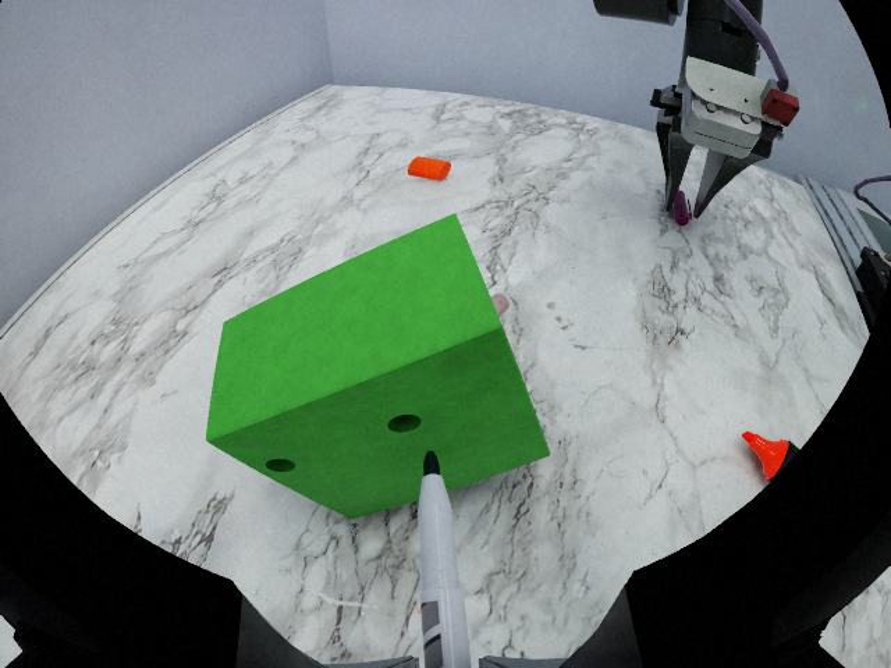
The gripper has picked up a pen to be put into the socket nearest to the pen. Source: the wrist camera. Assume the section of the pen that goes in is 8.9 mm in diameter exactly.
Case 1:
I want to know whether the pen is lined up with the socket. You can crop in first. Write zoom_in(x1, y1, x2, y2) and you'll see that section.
zoom_in(340, 370, 500, 530)
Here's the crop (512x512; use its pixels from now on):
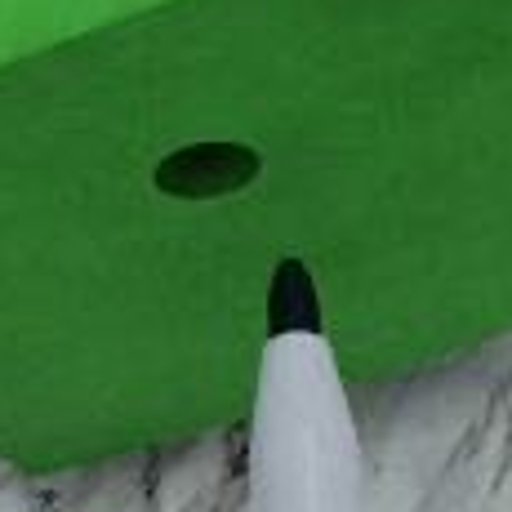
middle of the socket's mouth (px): (206, 171)
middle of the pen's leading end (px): (289, 257)
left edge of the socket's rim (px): (153, 180)
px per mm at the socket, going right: 11.1
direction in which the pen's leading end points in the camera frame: [-0.08, -0.69, 0.71]
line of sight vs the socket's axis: 59.6°
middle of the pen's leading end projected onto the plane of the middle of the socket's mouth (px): (270, 169)
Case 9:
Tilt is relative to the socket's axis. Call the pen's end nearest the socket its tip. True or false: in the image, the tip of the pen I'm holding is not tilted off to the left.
True
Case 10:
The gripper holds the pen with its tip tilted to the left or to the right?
The tip is tilted to the right.
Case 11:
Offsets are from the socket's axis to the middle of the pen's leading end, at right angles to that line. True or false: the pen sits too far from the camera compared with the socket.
True
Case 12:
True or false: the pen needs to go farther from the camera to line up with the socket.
False
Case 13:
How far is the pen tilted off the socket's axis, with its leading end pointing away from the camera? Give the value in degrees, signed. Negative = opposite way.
4.2
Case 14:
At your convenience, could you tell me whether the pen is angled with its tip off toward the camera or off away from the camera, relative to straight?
Away
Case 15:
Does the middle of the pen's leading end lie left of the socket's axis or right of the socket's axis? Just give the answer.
right
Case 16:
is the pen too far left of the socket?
no
